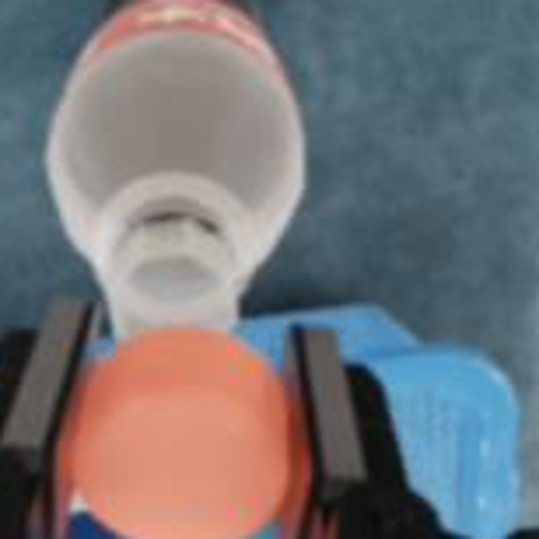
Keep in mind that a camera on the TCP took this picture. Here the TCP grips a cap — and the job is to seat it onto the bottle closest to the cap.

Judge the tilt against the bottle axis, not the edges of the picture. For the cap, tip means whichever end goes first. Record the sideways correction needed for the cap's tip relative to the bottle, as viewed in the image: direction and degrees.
Left, 3.6°
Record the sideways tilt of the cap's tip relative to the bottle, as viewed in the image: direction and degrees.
Right, 3.6°
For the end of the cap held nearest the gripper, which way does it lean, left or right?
left
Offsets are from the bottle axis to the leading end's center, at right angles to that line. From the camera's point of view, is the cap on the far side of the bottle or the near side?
The near side
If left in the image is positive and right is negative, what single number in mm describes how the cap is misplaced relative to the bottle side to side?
-1.9 mm
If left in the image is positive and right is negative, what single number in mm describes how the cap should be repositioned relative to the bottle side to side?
+1.9 mm
